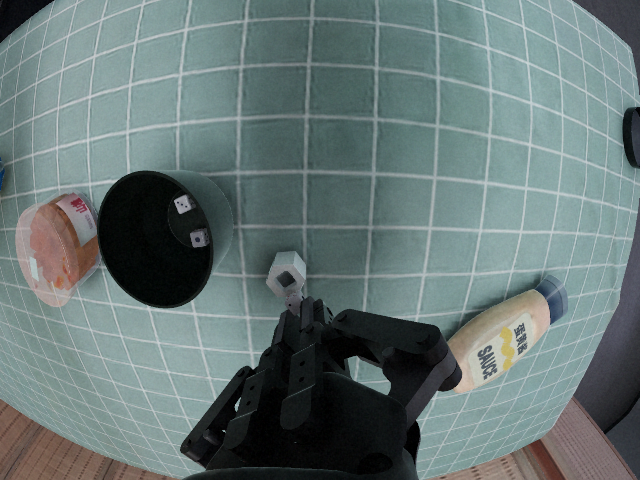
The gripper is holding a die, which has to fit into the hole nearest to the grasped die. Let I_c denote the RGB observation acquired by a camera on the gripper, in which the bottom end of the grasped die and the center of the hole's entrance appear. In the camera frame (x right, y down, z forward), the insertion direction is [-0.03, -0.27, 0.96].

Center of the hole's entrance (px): (285, 281)
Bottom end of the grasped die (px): (297, 299)
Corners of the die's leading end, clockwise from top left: (285, 296), (299, 288), (309, 301), (295, 309)
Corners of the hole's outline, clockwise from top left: (272, 279), (287, 269), (298, 283), (283, 292)
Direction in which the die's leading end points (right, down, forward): [0.03, -0.19, 0.98]
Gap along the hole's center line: 2.2 mm
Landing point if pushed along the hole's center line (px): (297, 297)
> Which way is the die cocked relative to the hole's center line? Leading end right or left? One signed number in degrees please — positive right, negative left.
4
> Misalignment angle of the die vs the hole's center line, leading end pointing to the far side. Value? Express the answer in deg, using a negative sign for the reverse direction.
5
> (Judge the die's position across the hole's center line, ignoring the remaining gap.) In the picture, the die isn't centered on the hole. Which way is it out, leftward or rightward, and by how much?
Rightward, 9.4 mm
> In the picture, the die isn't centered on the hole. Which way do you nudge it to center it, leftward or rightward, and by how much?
Leftward, 9.4 mm
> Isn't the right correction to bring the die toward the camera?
Yes
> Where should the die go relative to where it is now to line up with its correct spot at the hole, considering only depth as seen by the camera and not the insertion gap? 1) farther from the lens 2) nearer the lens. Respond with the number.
2
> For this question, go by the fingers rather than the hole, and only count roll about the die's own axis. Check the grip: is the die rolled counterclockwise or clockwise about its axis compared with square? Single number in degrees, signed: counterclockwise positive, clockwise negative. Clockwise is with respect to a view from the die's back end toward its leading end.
-1
